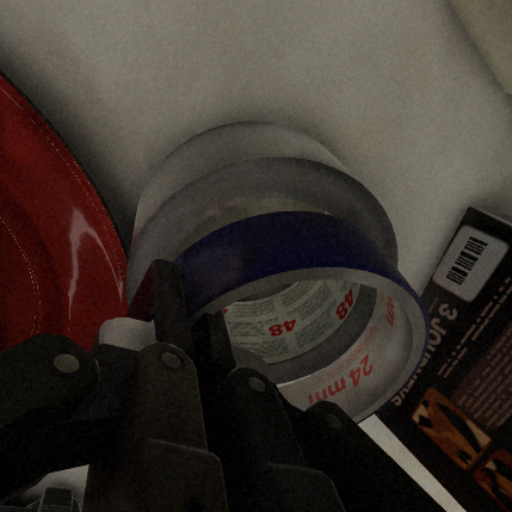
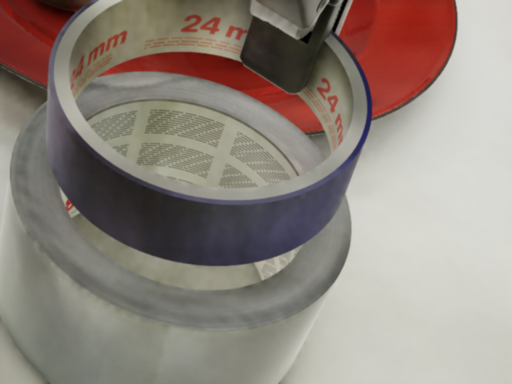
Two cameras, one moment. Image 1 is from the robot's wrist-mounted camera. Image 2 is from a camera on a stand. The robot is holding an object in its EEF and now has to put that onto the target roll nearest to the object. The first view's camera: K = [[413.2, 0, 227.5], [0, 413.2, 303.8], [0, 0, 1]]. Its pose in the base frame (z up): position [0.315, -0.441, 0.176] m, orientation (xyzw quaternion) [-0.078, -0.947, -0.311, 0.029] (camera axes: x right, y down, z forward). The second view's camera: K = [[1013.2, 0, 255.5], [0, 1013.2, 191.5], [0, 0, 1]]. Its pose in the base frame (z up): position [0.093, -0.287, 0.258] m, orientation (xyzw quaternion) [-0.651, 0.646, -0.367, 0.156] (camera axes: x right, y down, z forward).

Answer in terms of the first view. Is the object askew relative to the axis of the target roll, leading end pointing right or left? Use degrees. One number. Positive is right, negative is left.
-2
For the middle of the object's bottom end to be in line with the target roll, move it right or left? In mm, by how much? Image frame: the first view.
1.0 mm right
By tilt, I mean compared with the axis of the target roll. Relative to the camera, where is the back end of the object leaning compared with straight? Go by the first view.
Away from the camera
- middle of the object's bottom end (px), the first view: [270, 323]
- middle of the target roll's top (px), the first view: [264, 294]
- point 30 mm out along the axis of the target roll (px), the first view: [280, 346]
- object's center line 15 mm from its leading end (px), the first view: [281, 355]
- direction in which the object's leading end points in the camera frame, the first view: [-0.17, -0.66, 0.74]
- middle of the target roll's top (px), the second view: [188, 186]
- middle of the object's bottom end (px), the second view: [201, 142]
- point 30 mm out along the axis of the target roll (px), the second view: [213, 112]
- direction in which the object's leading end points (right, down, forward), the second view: [-0.18, 0.65, 0.74]
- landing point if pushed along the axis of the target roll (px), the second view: [187, 184]
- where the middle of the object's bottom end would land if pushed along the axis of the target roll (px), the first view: [262, 295]
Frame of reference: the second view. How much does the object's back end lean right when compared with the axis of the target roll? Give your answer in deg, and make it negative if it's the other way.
-5
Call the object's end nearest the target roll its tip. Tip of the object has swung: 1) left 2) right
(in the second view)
2
